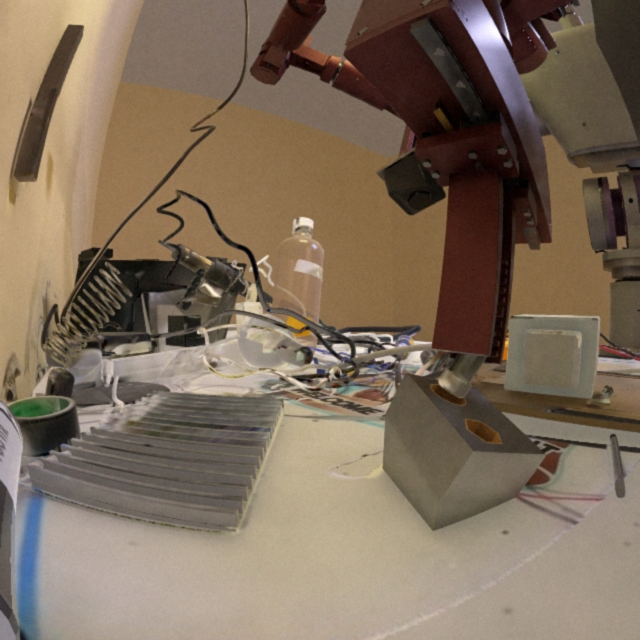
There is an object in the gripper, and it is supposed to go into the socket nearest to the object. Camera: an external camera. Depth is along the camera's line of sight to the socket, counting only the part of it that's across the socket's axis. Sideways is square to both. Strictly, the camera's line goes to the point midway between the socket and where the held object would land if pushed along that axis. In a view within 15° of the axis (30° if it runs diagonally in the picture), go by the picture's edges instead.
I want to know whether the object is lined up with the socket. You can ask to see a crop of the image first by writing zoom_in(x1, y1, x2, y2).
zoom_in(390, 330, 490, 430)
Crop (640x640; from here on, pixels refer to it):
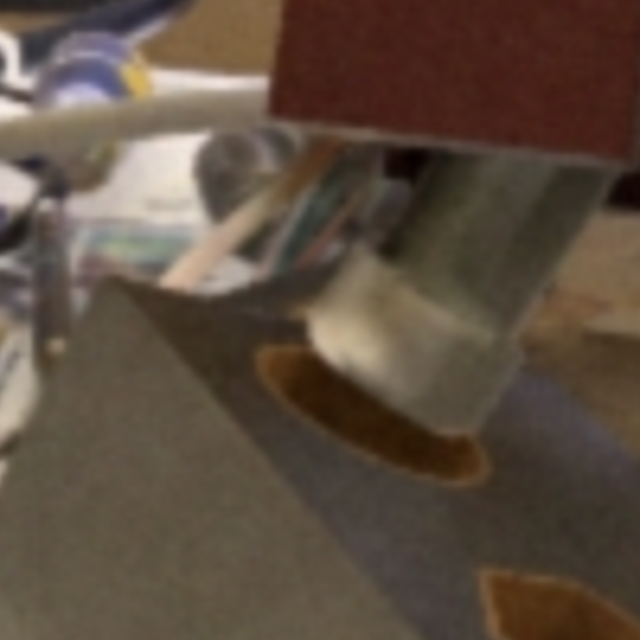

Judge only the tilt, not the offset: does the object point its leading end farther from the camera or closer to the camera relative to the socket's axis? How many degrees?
Closer, 9 deg

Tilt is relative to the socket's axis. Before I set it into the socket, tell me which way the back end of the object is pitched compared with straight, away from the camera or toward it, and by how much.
Away from the camera by 9°

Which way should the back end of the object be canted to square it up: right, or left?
It should be canted left.

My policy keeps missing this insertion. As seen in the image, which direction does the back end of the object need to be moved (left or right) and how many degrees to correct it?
Left, 6 degrees

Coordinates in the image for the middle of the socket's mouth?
(374, 413)

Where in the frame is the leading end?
(384, 387)

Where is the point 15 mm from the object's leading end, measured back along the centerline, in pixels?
(519, 176)

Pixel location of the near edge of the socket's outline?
(355, 447)

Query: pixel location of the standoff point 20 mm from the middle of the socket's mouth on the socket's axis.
(520, 119)

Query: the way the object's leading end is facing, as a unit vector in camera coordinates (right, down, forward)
[-0.49, 0.85, 0.16]

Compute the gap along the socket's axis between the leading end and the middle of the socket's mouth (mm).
1.9 mm

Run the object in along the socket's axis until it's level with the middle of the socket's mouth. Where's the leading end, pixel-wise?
(370, 413)

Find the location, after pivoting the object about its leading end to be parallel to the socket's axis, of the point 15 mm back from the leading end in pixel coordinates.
(494, 166)
